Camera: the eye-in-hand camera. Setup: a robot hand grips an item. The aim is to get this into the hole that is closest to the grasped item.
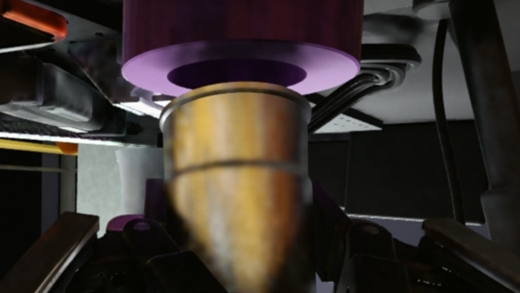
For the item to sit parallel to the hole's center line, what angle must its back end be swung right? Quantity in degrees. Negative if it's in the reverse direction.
-3.5
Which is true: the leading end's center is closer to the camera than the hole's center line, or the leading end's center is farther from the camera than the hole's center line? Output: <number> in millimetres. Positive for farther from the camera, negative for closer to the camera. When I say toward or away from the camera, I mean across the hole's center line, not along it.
-18.1
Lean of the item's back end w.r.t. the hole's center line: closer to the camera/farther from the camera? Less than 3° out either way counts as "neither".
Closer
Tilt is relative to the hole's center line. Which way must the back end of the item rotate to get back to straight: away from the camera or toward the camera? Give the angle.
Away from the camera, 16.2°
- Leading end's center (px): (232, 120)
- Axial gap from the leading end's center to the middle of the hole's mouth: 20.3 mm
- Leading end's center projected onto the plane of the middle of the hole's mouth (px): (235, 66)
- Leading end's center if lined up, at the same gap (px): (232, 126)
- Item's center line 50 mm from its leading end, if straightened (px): (227, 246)
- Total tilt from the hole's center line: 16.6°
